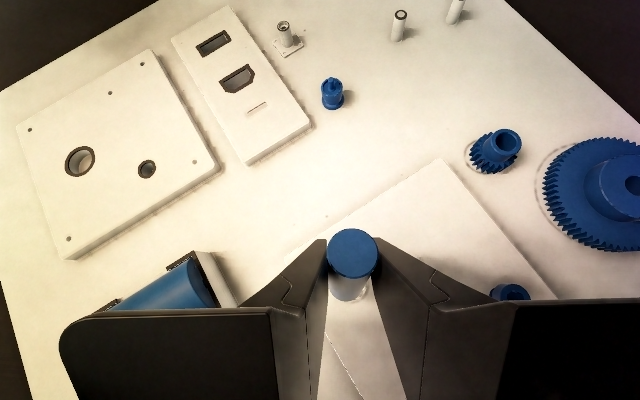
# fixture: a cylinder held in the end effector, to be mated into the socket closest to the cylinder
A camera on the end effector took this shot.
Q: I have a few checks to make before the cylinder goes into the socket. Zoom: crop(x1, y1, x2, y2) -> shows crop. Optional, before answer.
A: crop(280, 220, 400, 340)
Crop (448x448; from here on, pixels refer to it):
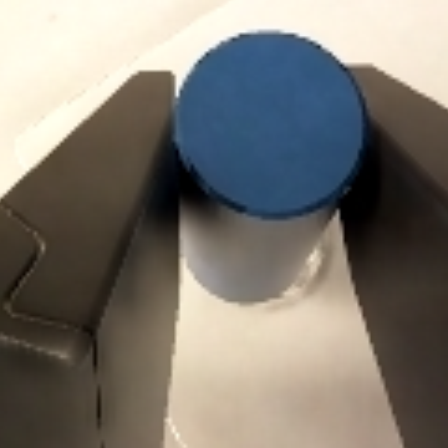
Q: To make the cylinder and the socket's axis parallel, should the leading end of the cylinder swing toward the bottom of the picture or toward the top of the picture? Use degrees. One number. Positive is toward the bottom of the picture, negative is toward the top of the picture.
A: -13.0
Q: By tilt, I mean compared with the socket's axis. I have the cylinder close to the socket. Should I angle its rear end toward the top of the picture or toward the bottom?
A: Bottom
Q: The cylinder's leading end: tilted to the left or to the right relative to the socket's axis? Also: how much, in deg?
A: 3.6° left
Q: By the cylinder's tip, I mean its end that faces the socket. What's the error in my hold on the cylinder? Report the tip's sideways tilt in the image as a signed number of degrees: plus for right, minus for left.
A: -3.6°
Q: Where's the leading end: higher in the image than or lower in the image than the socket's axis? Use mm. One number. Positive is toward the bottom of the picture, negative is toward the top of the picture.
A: -0.7
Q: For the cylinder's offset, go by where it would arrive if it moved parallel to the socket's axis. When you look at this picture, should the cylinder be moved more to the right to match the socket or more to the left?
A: right
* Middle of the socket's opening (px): [263, 236]
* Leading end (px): [244, 236]
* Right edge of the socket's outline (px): [324, 236]
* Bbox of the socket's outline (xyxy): [203, 174, 323, 298]
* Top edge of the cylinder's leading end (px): [242, 171]
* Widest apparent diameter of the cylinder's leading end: 135 px
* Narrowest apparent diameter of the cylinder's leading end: 129 px
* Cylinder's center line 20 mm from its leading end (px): [253, 199]
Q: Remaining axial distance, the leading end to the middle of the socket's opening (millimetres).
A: Can't tell exactly from nearly end-on: probably 9 to 25 mm. A look from the side would settle it.
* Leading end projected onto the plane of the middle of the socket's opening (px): [246, 231]
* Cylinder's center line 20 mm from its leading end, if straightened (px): [242, 243]
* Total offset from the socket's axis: 2.4 mm
